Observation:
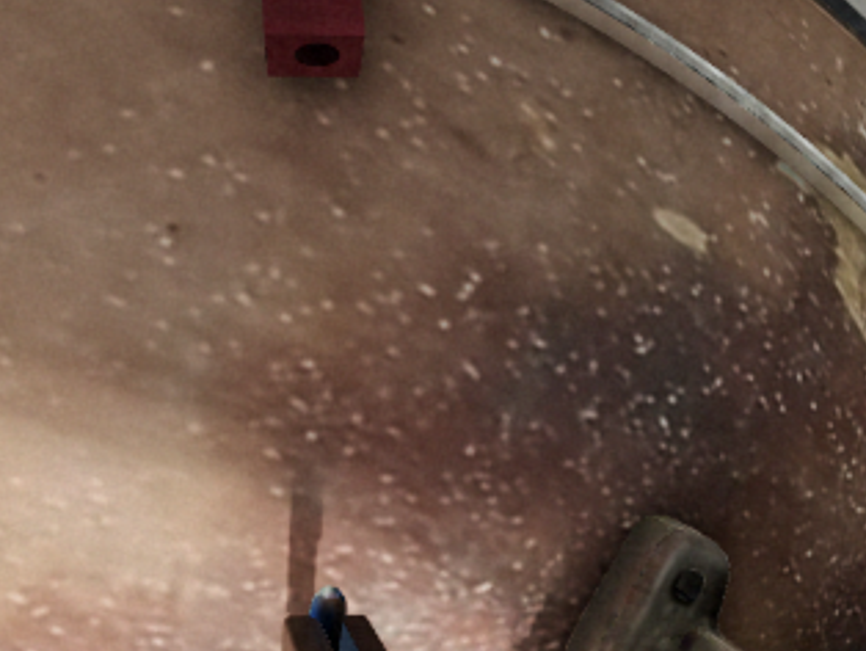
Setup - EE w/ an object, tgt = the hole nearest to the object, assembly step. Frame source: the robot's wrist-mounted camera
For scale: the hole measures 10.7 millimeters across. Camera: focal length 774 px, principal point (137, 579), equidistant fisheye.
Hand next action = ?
Tilt the object's rear end 4 degrees right and 28 degrees closer to the camera, pivoting on its leading end. Shift the object 2.1 mm left. Then slide it straight in.
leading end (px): (331, 592)
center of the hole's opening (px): (317, 55)
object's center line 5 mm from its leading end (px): (328, 611)
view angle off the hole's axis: 56 degrees
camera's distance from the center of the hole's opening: 19.6 cm
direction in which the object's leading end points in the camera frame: [-0.03, -0.83, -0.56]
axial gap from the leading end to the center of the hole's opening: 124.9 mm
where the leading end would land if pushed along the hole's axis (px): (326, 54)
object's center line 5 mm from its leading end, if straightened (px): (329, 615)
